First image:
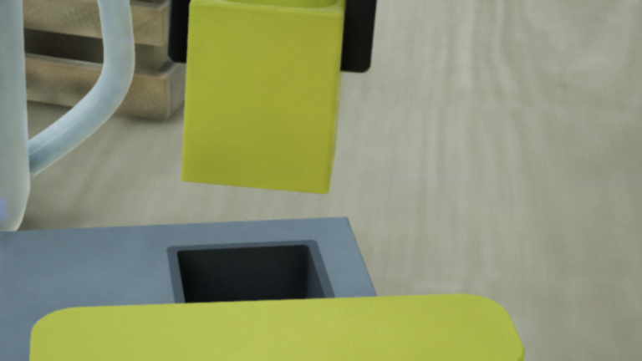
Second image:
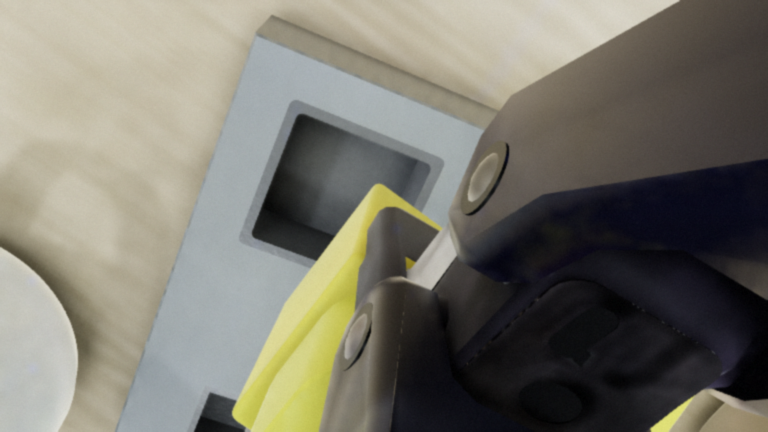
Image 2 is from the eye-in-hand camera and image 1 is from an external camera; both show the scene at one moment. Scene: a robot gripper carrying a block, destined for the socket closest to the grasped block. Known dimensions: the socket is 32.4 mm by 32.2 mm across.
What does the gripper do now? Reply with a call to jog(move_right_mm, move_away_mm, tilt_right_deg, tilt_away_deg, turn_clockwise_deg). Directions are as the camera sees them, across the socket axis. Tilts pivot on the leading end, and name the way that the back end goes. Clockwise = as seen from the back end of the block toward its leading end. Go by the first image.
jog(-1.7, 12.1, -2, -8, -13)
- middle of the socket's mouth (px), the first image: (250, 280)
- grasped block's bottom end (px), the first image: (261, 165)
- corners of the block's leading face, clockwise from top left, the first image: (199, 138), (335, 150), (328, 194), (179, 181)
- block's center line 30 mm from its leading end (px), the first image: (270, 30)
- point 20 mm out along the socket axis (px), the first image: (252, 205)
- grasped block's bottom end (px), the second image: (396, 293)
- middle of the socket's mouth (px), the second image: (340, 201)
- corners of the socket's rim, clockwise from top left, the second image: (298, 111), (433, 165), (377, 283), (249, 236)
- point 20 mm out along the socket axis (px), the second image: (337, 236)
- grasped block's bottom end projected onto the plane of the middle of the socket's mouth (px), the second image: (389, 220)
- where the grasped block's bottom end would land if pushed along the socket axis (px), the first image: (257, 307)
